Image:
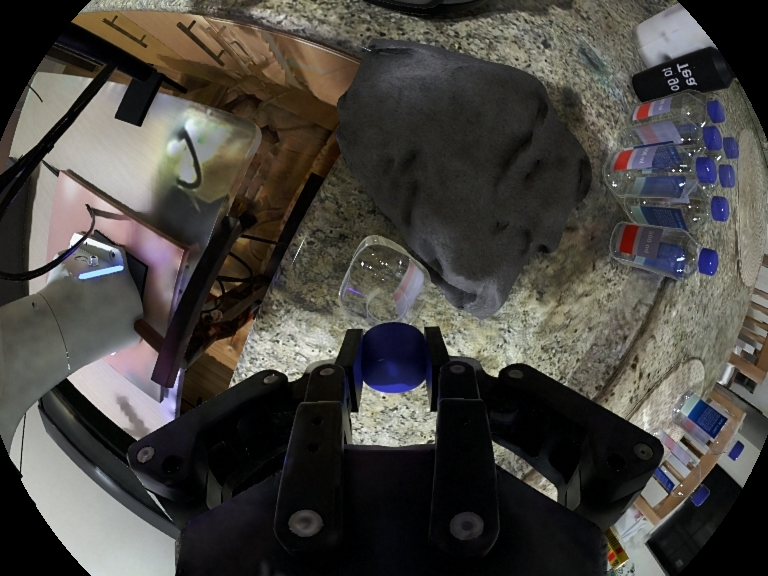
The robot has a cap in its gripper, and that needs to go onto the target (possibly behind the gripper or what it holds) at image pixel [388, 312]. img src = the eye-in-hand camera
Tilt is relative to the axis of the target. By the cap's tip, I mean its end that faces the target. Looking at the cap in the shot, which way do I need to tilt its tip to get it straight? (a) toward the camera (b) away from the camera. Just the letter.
b
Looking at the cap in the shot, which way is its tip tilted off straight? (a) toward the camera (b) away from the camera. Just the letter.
a
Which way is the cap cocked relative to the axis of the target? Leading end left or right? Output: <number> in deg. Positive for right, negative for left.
6
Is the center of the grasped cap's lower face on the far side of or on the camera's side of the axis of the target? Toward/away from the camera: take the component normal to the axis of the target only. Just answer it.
far side
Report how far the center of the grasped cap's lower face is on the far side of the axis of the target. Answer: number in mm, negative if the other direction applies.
6
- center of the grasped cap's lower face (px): [393, 344]
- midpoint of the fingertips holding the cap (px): [394, 345]
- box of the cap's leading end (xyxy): [361, 321, 425, 364]
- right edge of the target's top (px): [410, 308]
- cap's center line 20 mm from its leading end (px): [394, 378]
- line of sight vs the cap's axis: 48 deg
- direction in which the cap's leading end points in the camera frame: [0.00, -0.60, 0.80]
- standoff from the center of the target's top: 30 mm
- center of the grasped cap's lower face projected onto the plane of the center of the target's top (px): [389, 322]
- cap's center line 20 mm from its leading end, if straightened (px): [396, 365]
